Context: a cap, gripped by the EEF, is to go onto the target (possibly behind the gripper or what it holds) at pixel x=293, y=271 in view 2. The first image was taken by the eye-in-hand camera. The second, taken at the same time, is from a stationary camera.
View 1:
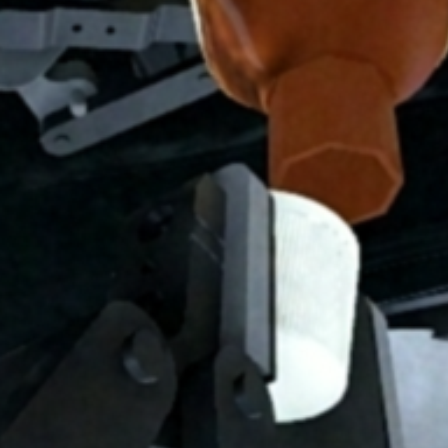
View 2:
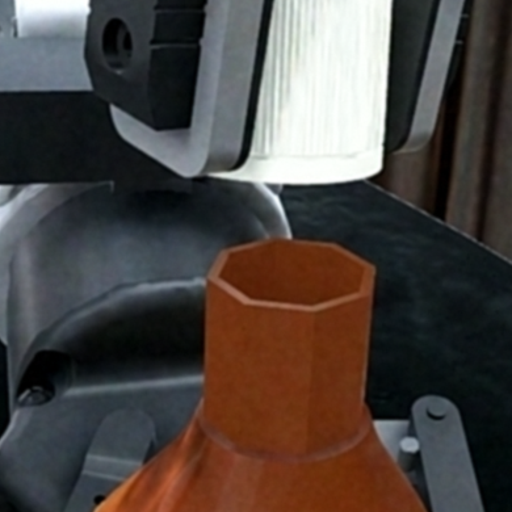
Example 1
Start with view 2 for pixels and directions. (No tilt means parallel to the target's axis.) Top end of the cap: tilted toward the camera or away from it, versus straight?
Away
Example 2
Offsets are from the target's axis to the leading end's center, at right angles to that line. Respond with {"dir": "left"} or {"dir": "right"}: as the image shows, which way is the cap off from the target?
{"dir": "left"}
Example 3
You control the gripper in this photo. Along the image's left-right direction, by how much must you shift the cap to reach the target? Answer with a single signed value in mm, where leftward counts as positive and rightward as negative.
-2.9 mm
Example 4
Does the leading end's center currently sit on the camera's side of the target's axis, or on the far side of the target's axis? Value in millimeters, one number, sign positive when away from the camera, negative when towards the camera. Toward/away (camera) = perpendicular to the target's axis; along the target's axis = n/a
10.8
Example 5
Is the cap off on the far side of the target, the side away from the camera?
Yes
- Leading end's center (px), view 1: (272, 246)
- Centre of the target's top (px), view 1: (335, 187)
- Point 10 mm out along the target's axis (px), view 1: (338, 232)
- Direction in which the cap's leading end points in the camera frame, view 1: [0.19, -0.74, 0.64]
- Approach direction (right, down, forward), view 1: [0.05, -0.76, 0.65]
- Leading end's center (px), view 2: (278, 161)
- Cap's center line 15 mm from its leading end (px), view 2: (283, 55)
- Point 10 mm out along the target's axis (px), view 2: (297, 203)
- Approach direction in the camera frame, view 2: [-0.09, 0.93, 0.36]
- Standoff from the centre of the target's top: 11.9 mm
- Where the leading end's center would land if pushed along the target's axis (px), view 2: (274, 238)
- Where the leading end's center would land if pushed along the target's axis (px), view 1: (272, 193)
